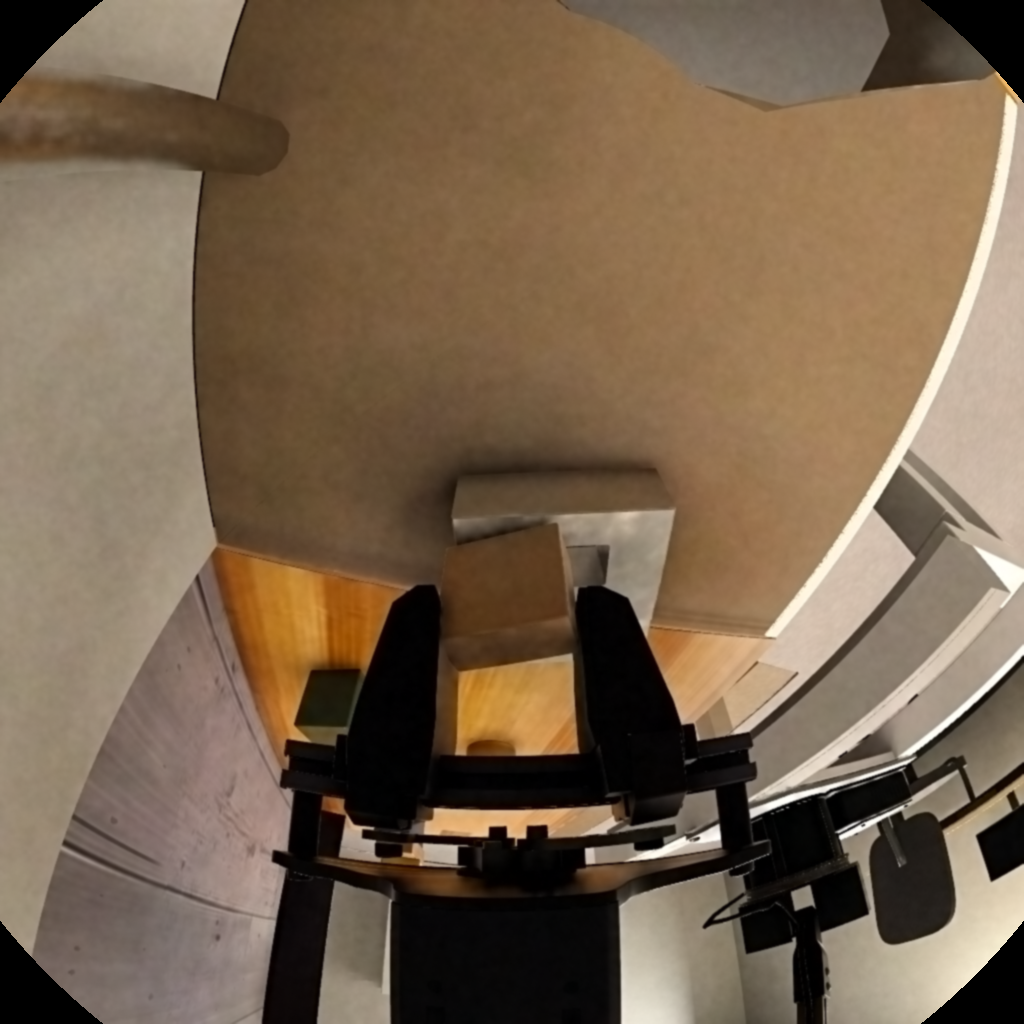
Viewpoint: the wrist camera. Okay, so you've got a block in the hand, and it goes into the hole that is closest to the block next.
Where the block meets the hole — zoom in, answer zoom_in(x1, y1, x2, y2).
zoom_in(360, 440, 730, 810)
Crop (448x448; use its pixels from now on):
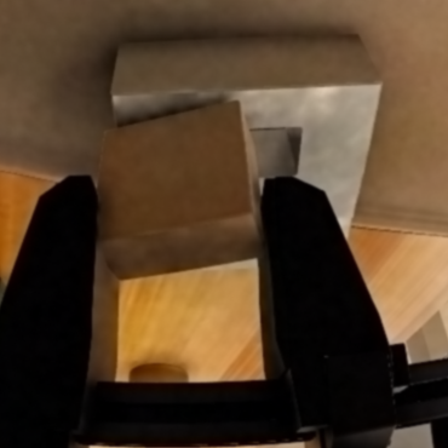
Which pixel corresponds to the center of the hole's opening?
(233, 155)
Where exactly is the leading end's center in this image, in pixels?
(180, 137)
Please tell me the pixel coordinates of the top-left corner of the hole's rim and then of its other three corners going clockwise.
(163, 132), (302, 126), (297, 175), (168, 181)
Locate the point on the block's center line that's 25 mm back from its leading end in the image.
(179, 233)
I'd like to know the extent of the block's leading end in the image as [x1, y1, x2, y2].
[103, 97, 254, 171]
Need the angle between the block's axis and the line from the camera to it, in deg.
45°
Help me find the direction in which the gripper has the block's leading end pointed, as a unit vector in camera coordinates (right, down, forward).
[0.00, -0.64, 0.77]
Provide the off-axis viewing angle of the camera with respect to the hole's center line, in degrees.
43°
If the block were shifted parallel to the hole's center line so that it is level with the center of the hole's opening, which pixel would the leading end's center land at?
(180, 131)
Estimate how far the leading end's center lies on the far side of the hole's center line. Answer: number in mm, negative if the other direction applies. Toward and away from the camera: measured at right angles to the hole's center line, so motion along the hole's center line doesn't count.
-7.9
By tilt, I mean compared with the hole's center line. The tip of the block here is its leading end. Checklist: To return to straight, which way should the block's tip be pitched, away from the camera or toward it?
The tip should be pitched 4° away from the camera.
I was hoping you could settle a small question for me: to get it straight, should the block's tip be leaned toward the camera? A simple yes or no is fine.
No
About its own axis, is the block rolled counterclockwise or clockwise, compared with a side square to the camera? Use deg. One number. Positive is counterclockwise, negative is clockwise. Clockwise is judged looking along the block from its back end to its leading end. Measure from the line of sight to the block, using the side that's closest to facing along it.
+18
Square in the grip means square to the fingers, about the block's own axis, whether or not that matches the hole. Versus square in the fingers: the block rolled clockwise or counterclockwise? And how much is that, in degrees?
counterclockwise, 15°
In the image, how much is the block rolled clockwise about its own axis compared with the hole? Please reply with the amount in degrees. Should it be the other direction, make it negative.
-15
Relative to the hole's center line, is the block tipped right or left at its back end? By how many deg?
left, 1°
